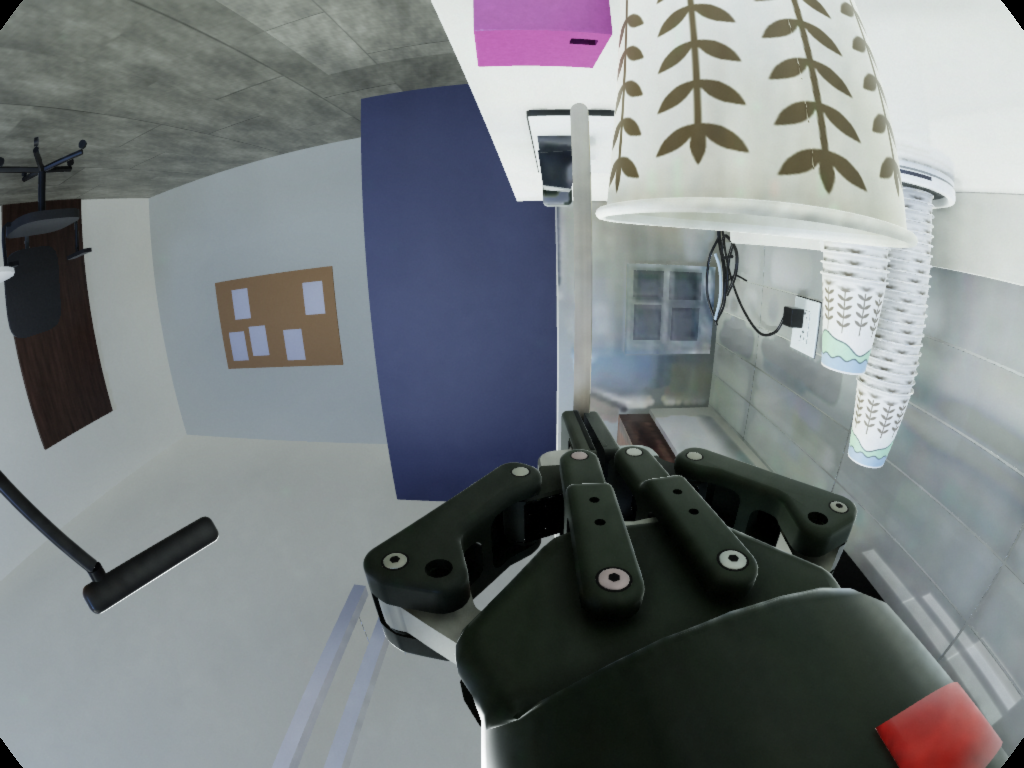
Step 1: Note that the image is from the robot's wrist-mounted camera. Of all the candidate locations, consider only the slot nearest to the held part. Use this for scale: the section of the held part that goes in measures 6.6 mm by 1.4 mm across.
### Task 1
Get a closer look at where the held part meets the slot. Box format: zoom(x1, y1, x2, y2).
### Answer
zoom(490, 0, 700, 210)
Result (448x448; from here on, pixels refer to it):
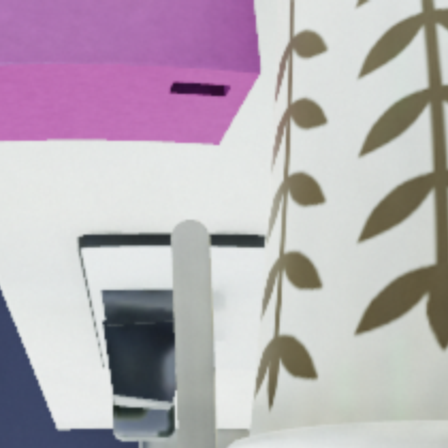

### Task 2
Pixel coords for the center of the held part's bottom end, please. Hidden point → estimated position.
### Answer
(189, 220)

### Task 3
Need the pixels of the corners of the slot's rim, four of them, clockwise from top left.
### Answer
(173, 81), (231, 85), (225, 96), (168, 93)

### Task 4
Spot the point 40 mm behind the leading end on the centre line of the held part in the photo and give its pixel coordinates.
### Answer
(197, 442)

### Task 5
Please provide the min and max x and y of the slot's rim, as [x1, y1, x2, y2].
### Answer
[168, 81, 231, 96]

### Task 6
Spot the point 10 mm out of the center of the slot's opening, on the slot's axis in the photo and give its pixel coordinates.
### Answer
(203, 137)

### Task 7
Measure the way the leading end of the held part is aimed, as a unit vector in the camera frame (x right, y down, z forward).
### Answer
[-0.03, -0.94, -0.33]

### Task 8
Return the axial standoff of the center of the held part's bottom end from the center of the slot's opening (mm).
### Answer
25.5 mm

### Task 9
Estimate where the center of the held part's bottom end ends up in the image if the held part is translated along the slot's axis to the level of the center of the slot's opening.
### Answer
(181, 94)

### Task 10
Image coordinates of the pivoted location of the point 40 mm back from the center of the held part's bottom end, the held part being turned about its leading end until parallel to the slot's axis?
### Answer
(197, 442)

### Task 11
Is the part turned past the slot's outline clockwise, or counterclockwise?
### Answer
counterclockwise

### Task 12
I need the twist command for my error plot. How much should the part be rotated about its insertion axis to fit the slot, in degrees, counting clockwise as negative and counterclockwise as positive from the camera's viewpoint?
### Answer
-26°

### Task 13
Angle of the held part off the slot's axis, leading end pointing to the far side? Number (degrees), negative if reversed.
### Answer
0

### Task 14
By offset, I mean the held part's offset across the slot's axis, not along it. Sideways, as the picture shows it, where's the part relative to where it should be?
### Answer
Too far left

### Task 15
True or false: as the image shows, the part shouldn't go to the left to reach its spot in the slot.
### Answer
True

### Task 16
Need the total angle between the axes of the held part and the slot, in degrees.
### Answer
0°
